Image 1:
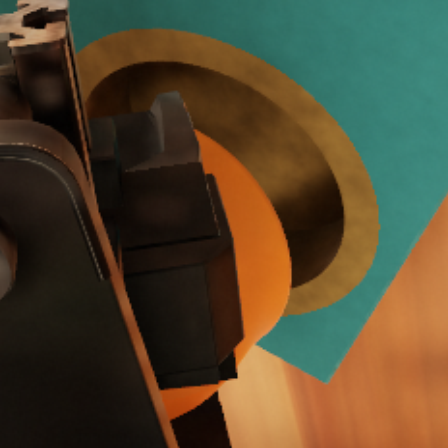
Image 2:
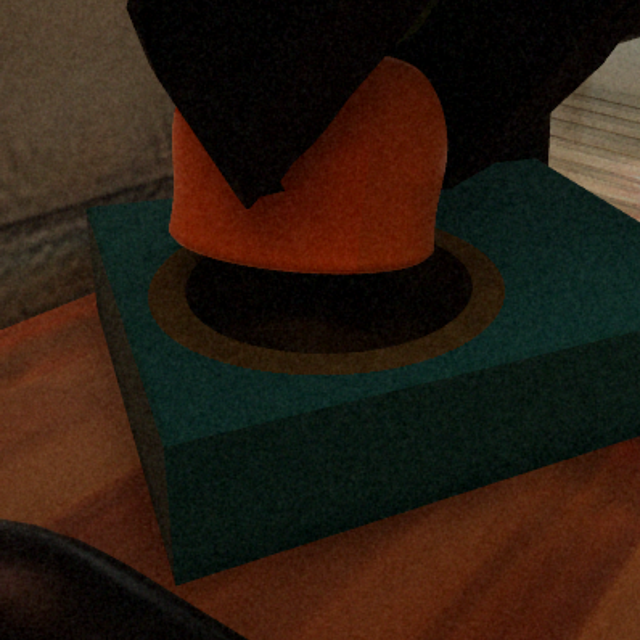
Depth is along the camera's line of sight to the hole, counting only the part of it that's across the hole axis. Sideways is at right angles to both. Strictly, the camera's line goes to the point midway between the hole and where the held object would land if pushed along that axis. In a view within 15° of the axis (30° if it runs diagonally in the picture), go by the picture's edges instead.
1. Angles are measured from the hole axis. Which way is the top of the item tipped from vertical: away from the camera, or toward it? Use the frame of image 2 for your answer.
away
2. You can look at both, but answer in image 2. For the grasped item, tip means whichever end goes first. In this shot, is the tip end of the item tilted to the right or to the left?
It's tilted to the left.
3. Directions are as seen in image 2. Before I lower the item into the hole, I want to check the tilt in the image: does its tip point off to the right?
No
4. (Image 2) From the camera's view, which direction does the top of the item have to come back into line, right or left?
Left
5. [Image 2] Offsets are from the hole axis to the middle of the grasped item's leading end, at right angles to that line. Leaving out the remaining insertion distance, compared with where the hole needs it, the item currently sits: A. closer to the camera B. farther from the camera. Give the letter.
A
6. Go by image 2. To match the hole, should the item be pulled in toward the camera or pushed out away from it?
Pushed out
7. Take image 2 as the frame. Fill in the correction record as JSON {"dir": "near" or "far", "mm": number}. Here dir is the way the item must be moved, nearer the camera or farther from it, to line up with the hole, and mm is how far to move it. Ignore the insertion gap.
{"dir": "far", "mm": 1.4}
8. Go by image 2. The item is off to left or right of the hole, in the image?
Left
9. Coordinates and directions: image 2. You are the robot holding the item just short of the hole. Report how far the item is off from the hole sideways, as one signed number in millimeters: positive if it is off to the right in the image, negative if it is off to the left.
-3.9 mm
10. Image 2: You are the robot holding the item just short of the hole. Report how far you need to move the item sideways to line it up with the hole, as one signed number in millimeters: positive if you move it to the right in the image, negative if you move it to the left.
+3.9 mm
